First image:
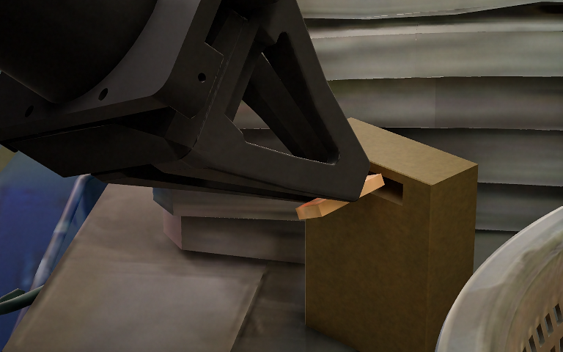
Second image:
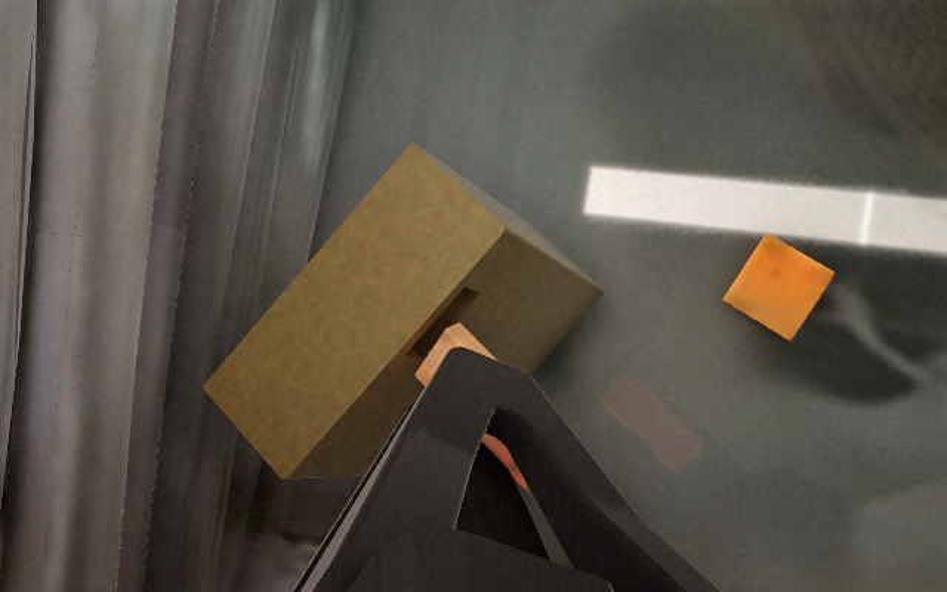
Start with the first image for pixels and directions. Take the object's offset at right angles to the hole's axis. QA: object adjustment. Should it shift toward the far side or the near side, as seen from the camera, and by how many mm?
Near side, 1 mm
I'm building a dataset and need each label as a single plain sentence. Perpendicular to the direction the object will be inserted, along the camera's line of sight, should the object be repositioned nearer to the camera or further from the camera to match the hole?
It should be repositioned nearer to the camera.
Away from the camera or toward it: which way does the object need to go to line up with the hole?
toward
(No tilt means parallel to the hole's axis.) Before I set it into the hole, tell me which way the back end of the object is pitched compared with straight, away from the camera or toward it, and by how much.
Away from the camera by 3°
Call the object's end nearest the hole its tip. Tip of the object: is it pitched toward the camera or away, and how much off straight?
Toward, 3°
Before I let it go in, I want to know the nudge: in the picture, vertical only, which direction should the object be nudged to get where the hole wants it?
Down
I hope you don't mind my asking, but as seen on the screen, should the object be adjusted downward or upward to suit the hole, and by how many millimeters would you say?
Downward, 4 mm
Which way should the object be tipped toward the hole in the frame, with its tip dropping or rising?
dropping
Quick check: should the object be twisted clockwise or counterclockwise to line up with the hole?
clockwise
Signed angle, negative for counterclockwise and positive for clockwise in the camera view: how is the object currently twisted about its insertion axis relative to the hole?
-24°
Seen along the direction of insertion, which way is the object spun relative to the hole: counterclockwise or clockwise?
It's spun counterclockwise.
